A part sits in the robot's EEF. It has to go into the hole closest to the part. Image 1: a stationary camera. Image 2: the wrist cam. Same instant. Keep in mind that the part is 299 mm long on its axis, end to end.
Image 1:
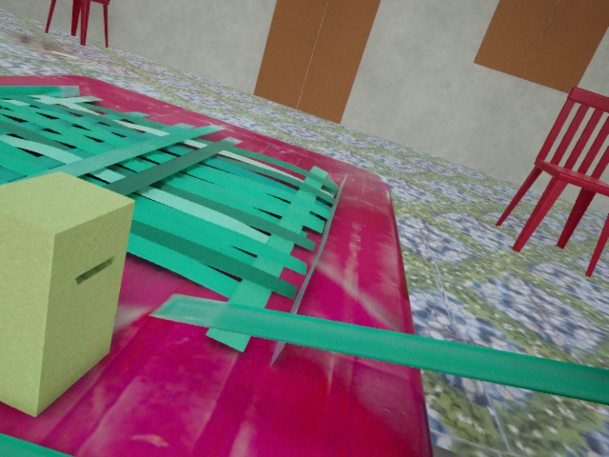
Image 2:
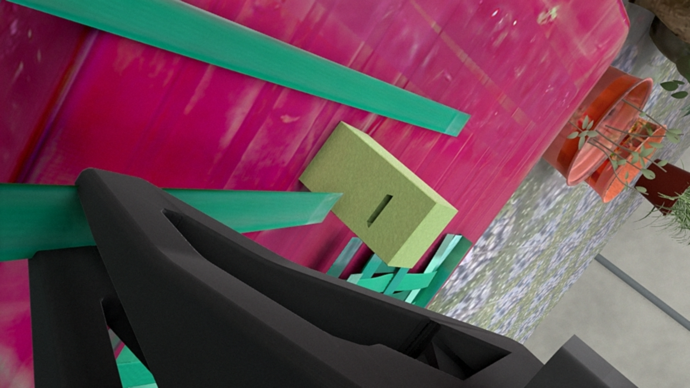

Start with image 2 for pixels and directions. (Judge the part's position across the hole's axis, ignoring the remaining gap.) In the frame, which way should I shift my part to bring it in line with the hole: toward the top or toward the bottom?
top
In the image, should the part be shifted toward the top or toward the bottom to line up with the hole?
Toward the top
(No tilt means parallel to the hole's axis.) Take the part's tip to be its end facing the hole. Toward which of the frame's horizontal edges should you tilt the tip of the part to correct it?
Toward the bottom edge
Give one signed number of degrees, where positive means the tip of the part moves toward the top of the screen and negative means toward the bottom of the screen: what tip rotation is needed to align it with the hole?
-5
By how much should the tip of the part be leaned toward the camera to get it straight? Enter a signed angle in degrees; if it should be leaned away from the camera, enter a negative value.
14°
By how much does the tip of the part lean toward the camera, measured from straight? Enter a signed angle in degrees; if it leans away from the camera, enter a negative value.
-14°
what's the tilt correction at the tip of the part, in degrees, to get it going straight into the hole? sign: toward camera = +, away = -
+14°
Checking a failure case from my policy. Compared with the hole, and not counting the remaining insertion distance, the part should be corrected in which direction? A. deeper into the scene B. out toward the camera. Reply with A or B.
B
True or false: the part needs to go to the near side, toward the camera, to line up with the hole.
True
